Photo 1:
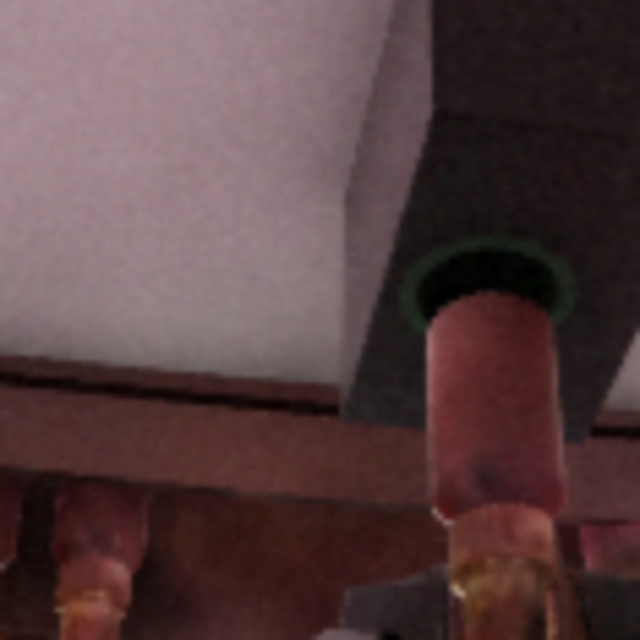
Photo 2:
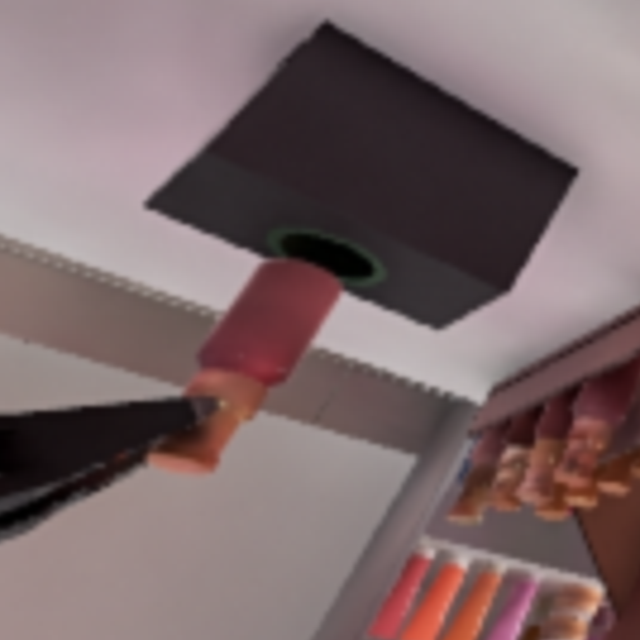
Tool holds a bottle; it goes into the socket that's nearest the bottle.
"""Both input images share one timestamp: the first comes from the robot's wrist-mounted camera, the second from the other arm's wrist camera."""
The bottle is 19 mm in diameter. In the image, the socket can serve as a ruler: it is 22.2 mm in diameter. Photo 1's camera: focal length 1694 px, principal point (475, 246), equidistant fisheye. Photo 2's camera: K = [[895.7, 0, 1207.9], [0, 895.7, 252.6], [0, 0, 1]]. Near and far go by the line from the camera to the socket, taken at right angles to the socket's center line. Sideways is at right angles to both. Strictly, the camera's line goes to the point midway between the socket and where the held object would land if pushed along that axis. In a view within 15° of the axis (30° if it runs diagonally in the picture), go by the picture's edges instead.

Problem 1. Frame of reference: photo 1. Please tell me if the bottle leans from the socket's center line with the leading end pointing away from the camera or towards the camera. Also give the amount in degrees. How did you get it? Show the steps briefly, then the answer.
Leading end at (489, 325)
50 mm back along its center line: (507, 628)
If it were straight, that would be at (507, 620)
The difference has a component of 8.2 px away from the camera
At about 3.54 px/mm, that's 8.2 / 3.54 = 2.3 mm
Its tail end leans asin(2.3 / 50) = 3° that way, so its leading end points towards the camera
So: 3° towards
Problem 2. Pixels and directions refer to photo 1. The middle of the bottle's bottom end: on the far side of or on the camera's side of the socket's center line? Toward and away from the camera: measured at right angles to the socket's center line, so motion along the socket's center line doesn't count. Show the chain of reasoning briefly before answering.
Photo 1: leading end at (489, 325), socket at (488, 296)
Photo 2: leading end at (303, 274), socket at (327, 257)
Let g be the gap along the axis, d the offset away from photo 1's camera, and s the offset to the right in photo 1
s ≈ 0.0 mm
In photo 1 it looks 4.4 mm out along the axis: 0.77 g + 0.63 d = 4.4
In photo 2 it looks -2.0 mm across the axis (right is positive): 0.99 d - 0.13 s = -2.0
Solving: g = 7.4 mm, d = -2.0 mm
So: camera's side
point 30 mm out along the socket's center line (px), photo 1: (497, 458)
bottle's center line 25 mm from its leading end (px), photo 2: (252, 350)
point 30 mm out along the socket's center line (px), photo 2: (262, 344)
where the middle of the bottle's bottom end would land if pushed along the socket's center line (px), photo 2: (319, 254)
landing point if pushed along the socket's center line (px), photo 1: (487, 288)
